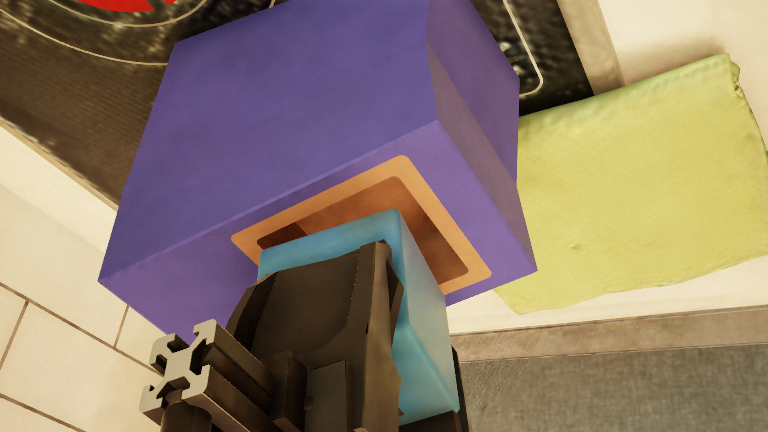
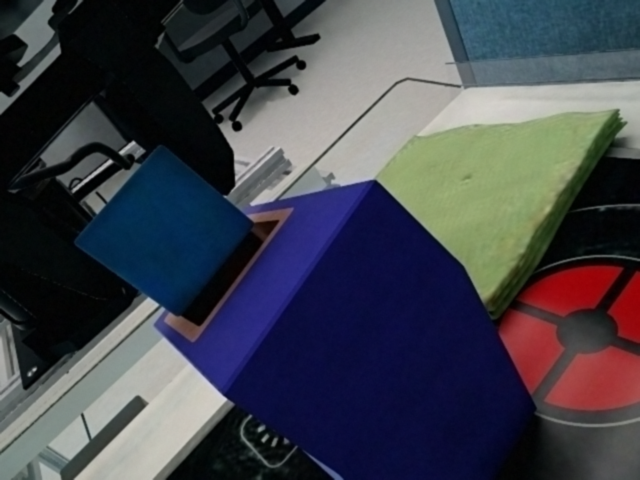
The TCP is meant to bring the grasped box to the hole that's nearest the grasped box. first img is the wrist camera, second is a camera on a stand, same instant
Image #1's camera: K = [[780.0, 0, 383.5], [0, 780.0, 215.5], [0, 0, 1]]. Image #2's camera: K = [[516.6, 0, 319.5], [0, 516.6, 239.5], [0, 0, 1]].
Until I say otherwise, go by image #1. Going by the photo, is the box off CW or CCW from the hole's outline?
It's off 8° CW.
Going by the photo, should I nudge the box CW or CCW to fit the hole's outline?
Nudge it 8° CCW.
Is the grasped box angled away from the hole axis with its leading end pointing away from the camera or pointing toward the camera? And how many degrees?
0°
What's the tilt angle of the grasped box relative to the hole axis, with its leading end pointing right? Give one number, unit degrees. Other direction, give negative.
0
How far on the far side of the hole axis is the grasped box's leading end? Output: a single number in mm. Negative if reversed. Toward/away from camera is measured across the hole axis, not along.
0
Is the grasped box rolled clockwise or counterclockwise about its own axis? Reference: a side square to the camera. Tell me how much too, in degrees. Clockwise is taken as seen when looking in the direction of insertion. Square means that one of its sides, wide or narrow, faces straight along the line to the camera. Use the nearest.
22° counterclockwise
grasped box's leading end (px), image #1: [355, 273]
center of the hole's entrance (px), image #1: [365, 256]
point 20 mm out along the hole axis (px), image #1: [368, 330]
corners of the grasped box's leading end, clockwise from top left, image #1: [257, 248], [397, 204], [445, 296], [319, 331]
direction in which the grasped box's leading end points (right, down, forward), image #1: [-0.04, -0.69, 0.72]
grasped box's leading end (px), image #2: [209, 261]
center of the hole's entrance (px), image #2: [223, 268]
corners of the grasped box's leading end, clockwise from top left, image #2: [233, 215], [257, 223], [178, 320], [168, 294]
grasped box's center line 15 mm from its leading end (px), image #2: [164, 227]
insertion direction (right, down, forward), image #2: [0.71, 0.62, 0.33]
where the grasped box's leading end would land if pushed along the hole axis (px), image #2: [222, 272]
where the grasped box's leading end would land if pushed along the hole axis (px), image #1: [354, 256]
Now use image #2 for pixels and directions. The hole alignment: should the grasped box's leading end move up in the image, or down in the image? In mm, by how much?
1 mm up
